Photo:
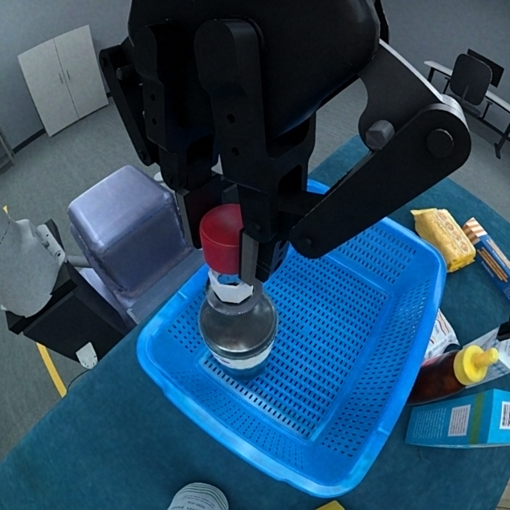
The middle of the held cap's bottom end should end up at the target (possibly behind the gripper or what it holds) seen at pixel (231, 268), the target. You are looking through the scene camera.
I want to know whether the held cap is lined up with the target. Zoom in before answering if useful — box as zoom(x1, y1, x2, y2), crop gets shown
zoom(190, 210, 320, 340)
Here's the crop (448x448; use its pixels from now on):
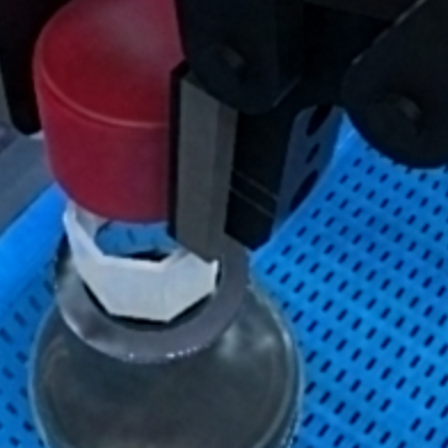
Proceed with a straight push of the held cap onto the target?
No. Tilt the held cap's tail end 3° to the left and 3° toward the viewer, pivoting on its lower end. Move the held cap 1.1 mm to the left and 8.0 mm toward the viewer. Then push it straight on.
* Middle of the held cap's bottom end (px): (143, 143)
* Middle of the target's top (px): (143, 201)
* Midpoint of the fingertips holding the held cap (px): (138, 121)
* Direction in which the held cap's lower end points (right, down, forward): [-0.05, 0.62, 0.78]
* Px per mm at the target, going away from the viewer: 5.7
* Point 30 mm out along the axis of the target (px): (127, 72)
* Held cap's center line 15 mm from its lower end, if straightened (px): (137, 80)
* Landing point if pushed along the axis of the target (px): (145, 157)
